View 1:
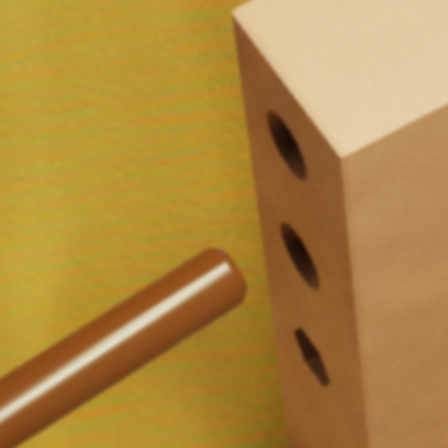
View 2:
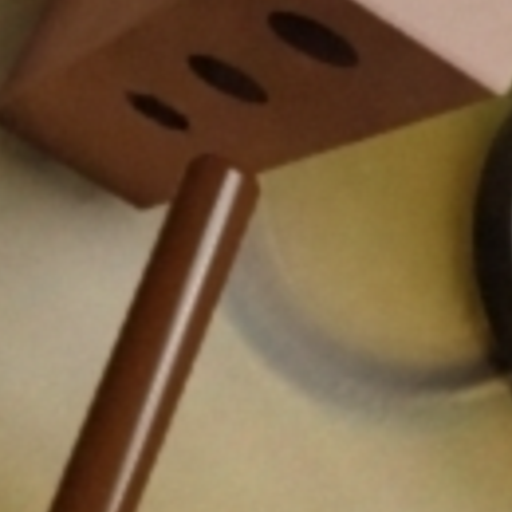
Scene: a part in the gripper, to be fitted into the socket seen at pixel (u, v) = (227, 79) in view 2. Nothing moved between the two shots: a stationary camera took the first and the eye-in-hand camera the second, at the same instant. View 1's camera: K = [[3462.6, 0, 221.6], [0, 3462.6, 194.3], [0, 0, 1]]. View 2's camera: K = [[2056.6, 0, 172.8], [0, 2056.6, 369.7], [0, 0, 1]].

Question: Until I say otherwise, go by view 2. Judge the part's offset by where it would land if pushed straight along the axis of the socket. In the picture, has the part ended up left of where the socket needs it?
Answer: No
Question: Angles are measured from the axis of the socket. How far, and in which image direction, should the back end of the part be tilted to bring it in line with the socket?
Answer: 6° to the left
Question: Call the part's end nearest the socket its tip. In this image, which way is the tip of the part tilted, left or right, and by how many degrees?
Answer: Left, 6 degrees
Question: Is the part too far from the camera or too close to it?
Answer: Too close to the camera, by 5.8 mm.
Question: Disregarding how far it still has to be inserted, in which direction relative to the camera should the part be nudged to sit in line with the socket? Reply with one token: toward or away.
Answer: away
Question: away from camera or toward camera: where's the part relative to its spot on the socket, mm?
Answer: toward camera, 5.8 mm
